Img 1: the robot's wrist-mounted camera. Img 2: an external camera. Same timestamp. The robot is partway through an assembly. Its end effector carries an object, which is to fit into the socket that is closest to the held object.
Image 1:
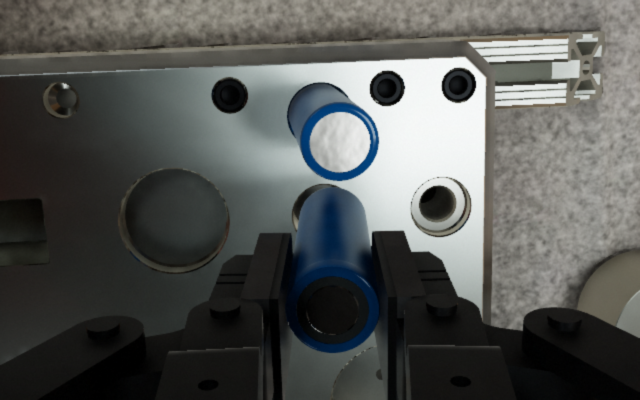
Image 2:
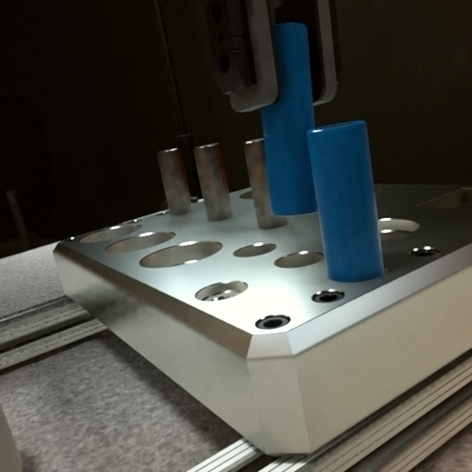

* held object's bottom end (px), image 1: (332, 218)
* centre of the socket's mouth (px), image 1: (324, 215)
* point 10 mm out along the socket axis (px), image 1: (327, 224)
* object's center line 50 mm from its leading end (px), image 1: (332, 284)
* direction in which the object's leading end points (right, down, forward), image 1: [0.02, -0.25, 0.97]
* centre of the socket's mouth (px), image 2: (298, 259)
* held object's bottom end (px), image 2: (296, 212)
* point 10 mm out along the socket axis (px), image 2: (294, 234)
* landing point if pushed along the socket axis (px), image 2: (304, 261)
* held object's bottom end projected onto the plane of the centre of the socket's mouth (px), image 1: (325, 202)
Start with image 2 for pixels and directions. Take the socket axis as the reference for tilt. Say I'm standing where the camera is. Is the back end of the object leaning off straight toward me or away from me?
Away
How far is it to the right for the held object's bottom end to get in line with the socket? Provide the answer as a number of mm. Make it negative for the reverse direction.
-1.9
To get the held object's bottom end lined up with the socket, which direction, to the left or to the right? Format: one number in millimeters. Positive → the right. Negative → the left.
-1.9
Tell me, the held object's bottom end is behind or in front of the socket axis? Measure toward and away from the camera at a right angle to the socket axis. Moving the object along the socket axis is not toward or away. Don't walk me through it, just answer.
in front
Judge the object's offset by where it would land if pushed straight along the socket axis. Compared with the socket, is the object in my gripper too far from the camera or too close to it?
It's too close to the camera.
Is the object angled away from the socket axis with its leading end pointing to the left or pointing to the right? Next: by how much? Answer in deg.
left, 4°
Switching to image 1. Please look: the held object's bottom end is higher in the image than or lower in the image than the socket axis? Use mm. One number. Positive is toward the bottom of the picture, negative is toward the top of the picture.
-3.9
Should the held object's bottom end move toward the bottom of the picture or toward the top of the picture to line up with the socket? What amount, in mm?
down, 3.9 mm
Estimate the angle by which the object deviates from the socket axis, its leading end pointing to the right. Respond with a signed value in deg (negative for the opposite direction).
6
